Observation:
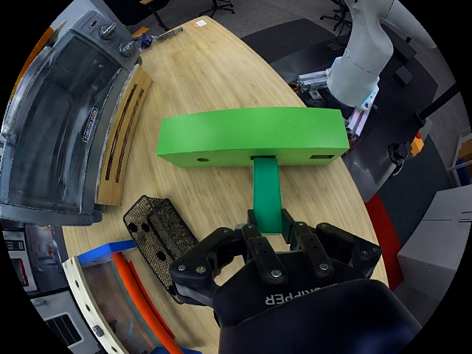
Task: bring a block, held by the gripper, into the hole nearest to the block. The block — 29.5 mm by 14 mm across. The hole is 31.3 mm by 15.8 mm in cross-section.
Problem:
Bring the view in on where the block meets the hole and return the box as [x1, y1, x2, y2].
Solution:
[210, 130, 310, 230]
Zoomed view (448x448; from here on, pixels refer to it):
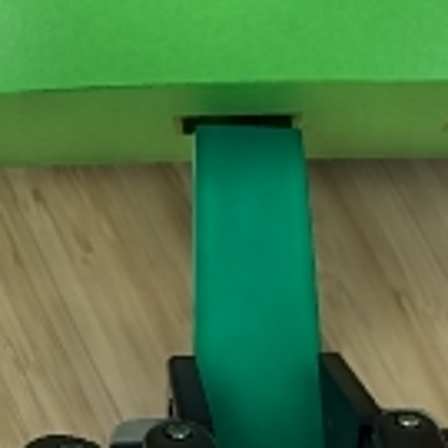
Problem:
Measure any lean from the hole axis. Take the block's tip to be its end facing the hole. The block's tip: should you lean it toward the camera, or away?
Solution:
toward
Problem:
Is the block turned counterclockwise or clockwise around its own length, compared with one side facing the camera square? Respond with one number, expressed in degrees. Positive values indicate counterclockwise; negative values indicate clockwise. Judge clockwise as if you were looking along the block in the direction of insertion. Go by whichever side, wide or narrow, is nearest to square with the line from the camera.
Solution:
-8
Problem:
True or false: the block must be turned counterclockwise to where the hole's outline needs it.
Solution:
True
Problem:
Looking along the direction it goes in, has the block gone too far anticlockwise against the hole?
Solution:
No
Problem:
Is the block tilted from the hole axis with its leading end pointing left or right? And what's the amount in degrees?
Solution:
1° left
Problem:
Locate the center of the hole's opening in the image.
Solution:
[237, 124]
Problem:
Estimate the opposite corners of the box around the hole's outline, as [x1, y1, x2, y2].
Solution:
[179, 114, 295, 134]
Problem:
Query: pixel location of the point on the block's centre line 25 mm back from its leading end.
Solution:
[250, 216]
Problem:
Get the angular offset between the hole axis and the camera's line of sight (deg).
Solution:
72
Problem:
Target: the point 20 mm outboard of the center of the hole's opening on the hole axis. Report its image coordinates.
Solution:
[239, 193]
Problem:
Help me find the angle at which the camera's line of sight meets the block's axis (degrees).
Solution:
53
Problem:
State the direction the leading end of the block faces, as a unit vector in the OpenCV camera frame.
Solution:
[0.05, -0.85, 0.52]
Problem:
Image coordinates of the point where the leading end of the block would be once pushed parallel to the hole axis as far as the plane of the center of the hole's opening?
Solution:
[245, 124]
